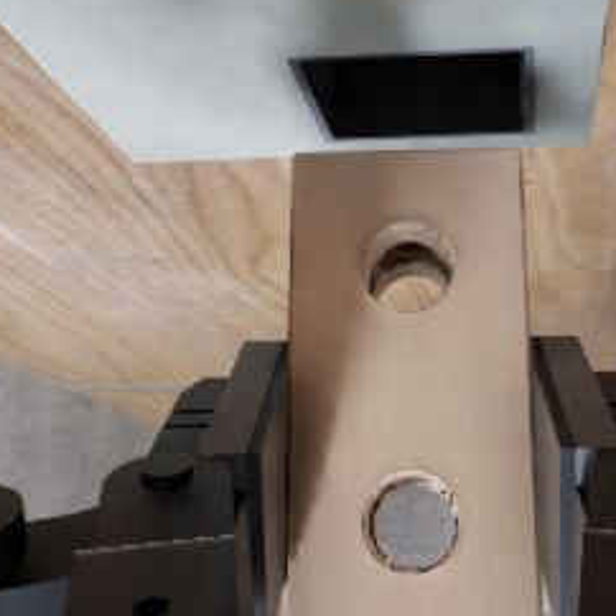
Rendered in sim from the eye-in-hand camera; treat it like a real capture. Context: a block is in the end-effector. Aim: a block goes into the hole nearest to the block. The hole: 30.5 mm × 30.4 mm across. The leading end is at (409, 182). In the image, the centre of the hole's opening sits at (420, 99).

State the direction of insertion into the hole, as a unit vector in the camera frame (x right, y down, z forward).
[-0.01, -0.94, 0.33]
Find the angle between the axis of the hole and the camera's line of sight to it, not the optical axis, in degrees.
68°
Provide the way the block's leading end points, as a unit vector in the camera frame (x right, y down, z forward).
[-0.01, -0.95, 0.32]
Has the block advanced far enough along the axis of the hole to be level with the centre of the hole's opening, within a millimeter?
no
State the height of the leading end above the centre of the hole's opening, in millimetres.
13.2 mm
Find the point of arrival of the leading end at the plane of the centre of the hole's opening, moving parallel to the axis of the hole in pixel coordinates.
(409, 95)
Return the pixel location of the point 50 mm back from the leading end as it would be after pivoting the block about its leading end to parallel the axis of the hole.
(413, 558)
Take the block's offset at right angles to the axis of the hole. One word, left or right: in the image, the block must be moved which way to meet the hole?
right
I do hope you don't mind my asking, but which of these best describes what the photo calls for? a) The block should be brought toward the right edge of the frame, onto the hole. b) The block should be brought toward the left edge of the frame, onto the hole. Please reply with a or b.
a
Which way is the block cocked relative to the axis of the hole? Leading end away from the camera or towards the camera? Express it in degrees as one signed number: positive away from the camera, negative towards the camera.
-1
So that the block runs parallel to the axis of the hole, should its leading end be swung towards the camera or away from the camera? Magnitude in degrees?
away, 1°
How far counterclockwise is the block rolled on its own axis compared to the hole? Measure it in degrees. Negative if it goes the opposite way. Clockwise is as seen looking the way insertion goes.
-4
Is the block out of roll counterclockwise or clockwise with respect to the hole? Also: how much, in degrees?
clockwise, 4°
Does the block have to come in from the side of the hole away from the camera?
No
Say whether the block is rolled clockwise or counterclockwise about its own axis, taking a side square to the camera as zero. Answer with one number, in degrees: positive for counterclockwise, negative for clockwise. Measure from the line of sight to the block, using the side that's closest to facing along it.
1
